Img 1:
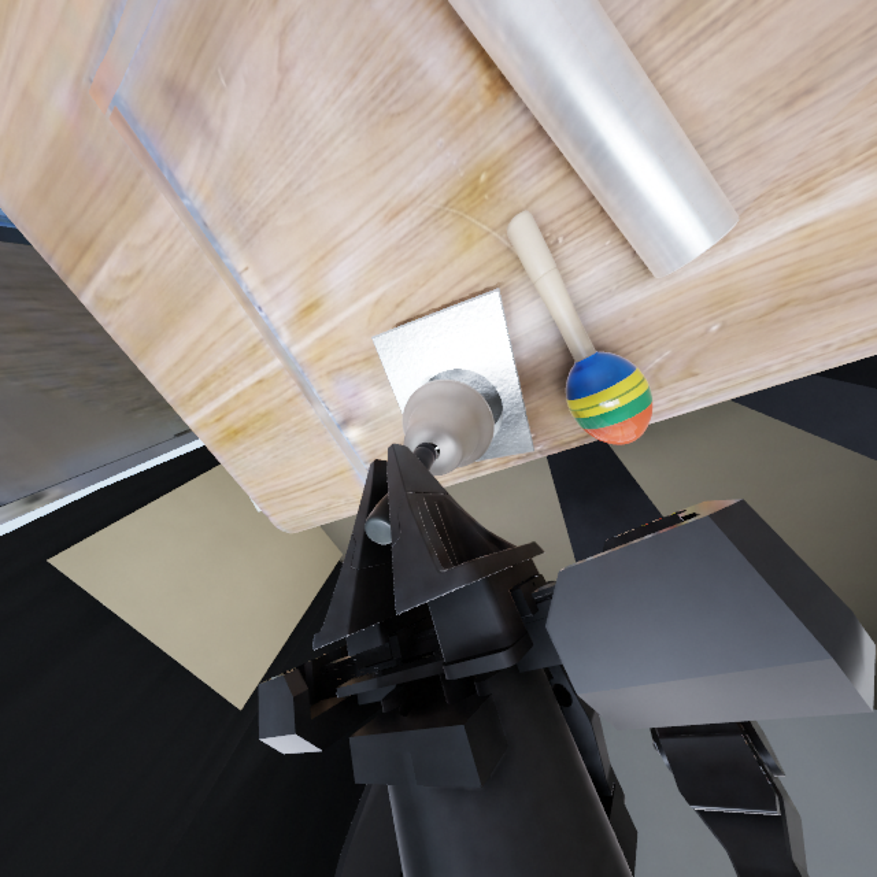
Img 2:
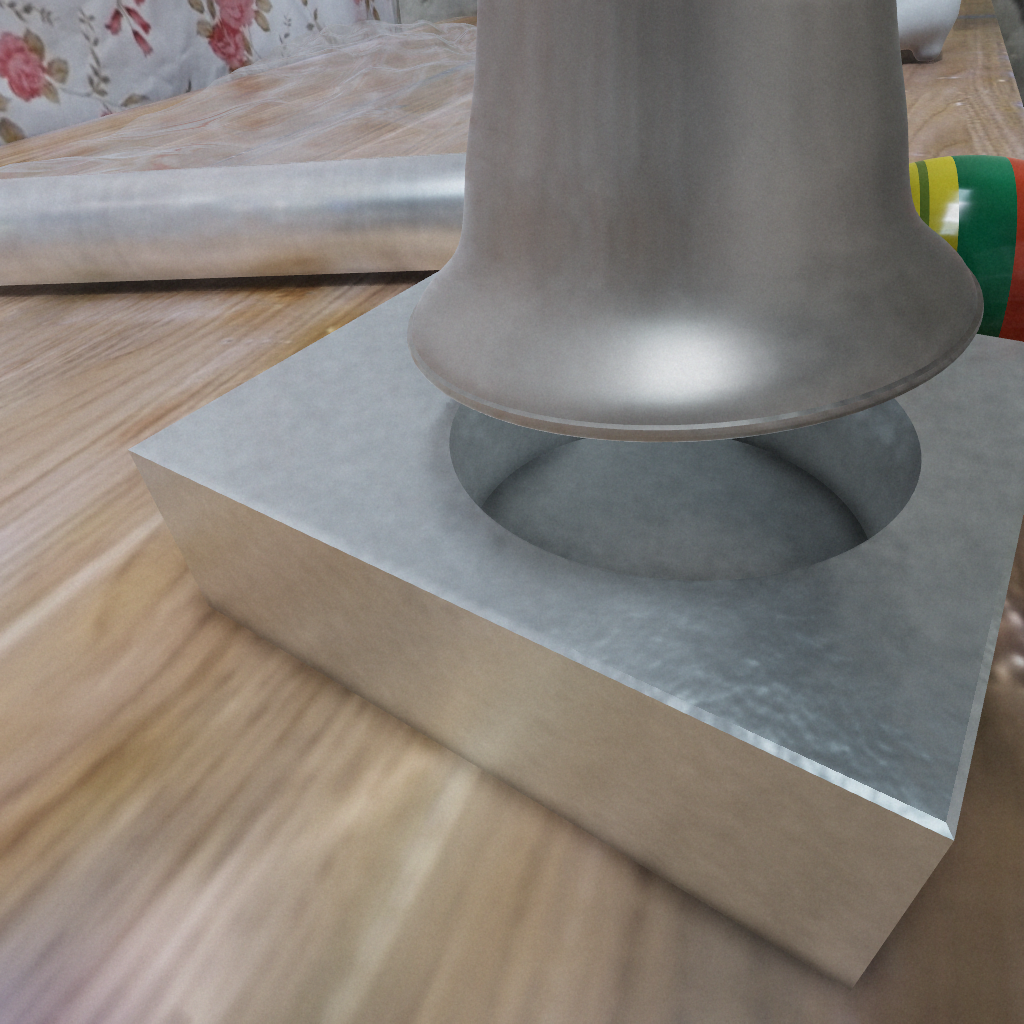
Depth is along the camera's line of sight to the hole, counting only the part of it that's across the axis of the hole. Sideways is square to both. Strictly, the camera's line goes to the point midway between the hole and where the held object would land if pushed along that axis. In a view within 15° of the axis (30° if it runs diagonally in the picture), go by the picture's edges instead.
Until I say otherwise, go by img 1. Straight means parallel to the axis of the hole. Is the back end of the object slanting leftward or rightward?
It slants leftward.

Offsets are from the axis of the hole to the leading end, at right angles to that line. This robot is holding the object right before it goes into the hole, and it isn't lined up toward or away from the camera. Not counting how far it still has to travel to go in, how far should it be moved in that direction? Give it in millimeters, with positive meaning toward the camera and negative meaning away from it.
+5.0 mm

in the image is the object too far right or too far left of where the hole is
too far left

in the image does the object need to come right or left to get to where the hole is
right

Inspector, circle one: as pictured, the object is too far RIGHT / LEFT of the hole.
Left

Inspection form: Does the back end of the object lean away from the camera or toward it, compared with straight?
The back end leans 3° toward the camera.

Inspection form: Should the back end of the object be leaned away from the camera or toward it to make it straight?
The back end should be leaned 3° away from the camera.

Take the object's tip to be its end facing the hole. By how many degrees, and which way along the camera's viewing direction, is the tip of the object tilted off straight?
3° away from the camera
